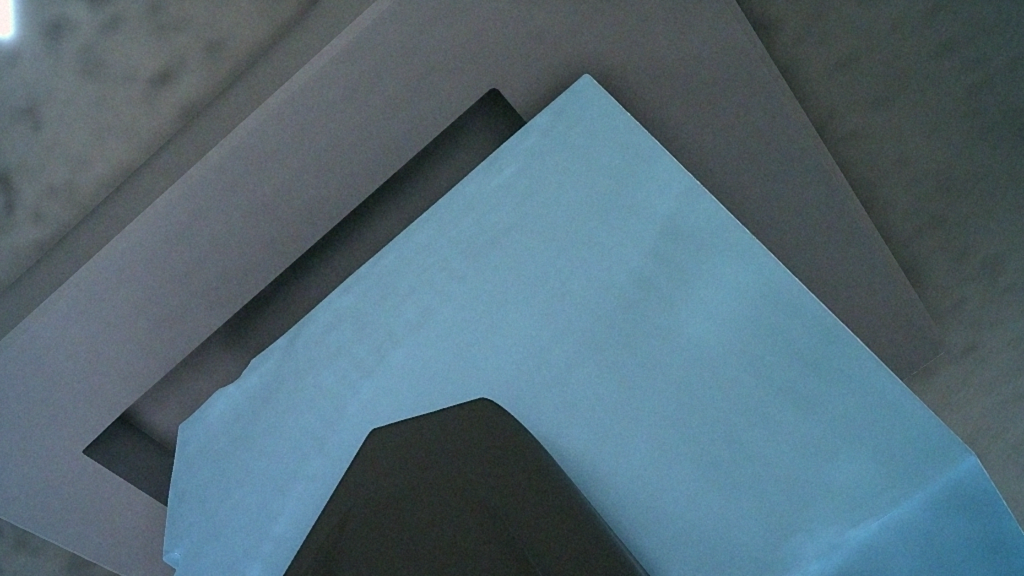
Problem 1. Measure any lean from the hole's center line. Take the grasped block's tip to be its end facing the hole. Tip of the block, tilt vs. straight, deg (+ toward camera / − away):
-7°
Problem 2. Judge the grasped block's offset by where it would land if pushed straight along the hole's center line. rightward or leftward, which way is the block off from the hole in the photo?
rightward
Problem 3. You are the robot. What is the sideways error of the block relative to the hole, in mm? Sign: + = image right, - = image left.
+9.6 mm
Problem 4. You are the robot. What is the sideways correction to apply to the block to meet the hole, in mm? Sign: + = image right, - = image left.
-9.6 mm
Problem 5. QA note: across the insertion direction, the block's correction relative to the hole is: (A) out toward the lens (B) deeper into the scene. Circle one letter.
B
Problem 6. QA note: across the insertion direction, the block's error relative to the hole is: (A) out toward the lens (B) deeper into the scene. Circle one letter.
A
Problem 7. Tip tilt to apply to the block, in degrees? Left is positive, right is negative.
+2°
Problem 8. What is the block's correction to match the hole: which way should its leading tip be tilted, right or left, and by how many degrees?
Left, 2 degrees
